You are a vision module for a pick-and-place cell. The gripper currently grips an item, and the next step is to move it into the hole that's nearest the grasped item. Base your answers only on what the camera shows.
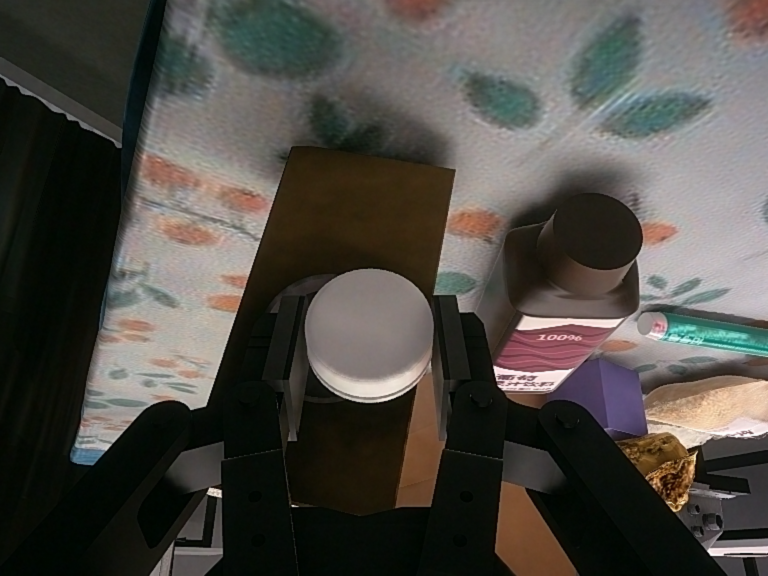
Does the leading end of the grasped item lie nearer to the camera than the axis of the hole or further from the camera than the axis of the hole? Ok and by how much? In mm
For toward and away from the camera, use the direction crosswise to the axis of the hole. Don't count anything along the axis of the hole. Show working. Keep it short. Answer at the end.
Leading end at (370, 343), hole at (326, 335)
Gap along the axis ≈ 7.0 mm
Pushed straight in, it lands at (370, 350)
Its miss has a component of 21.6 px nearer to the camera
Scale that way ≈ 3.02 px/mm
Offset = 21.6 / 3.02 = 7.2 mm
So: nearer, 7.2 mm
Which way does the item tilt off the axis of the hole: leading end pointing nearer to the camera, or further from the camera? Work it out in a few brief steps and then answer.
Leading end at (370, 343)
10 mm back along its center line: (369, 328)
If it were straight, that would be at (369, 330)
The difference has a component of 2.7 px further from the camera
At about 3.28 px/mm, that's 2.7 / 3.28 = 0.8 mm
Its back end leans asin(0.8 / 10) = 5° that way, so its leading end points nearer to the camera
So: nearer
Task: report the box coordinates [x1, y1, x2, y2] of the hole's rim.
[263, 278, 390, 397]
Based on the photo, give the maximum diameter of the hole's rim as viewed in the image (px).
128 px
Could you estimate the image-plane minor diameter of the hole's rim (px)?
118 px
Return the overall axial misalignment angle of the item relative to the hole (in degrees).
5 deg
